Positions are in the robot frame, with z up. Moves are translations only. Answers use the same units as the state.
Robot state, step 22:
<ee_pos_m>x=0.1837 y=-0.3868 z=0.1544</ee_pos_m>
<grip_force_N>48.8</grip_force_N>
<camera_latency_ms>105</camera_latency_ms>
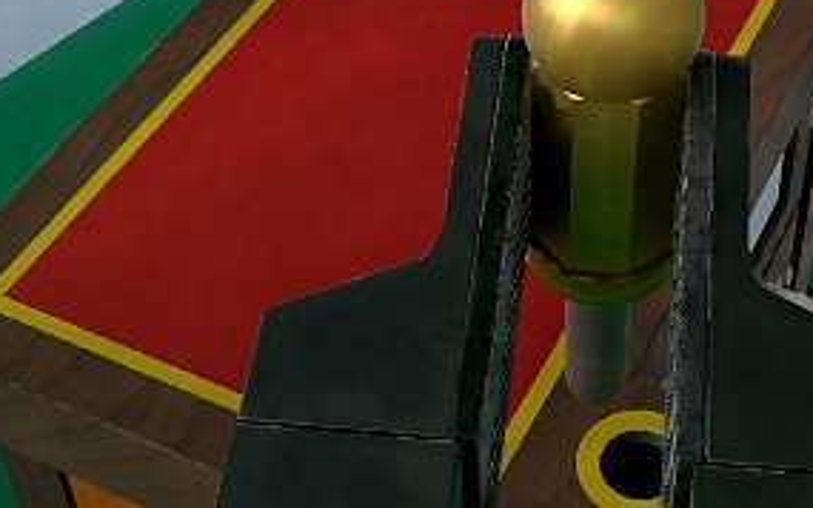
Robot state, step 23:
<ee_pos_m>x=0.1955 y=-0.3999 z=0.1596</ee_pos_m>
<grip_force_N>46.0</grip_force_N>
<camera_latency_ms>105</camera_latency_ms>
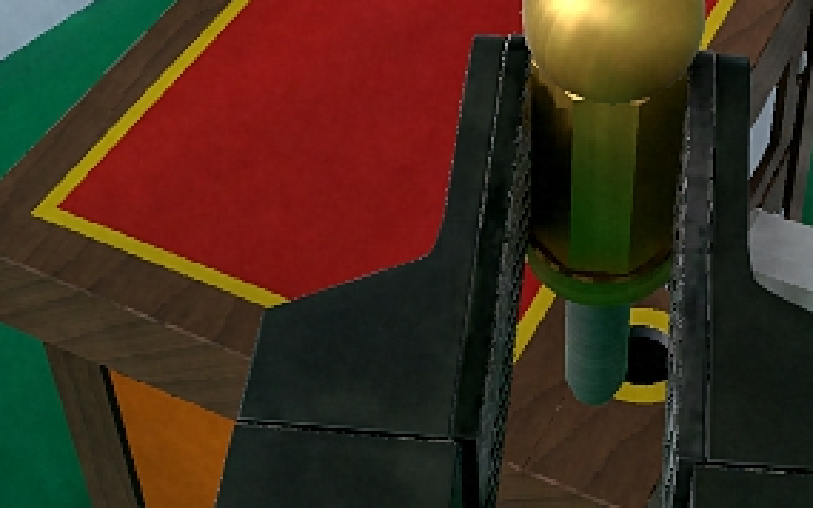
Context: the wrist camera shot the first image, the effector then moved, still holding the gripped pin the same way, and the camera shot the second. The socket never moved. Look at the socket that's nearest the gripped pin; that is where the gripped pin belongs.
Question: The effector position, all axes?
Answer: x=0.1955 y=-0.3999 z=0.1596
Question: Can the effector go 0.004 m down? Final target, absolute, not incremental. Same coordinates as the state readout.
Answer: x=0.1955 y=-0.3999 z=0.1556
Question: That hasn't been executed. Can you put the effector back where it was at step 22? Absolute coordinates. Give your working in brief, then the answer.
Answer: Now at x=0.1955 y=-0.3999 z=0.1596
Move by x=-0.0118 y=0.0131 z=-0.0052
x: 0.1955 - 0.0118 = 0.1837
y: -0.3999 + 0.0131 = -0.3868
z: 0.1596 - 0.0052 = 0.1544
=> x=0.1837 y=-0.3868 z=0.1544
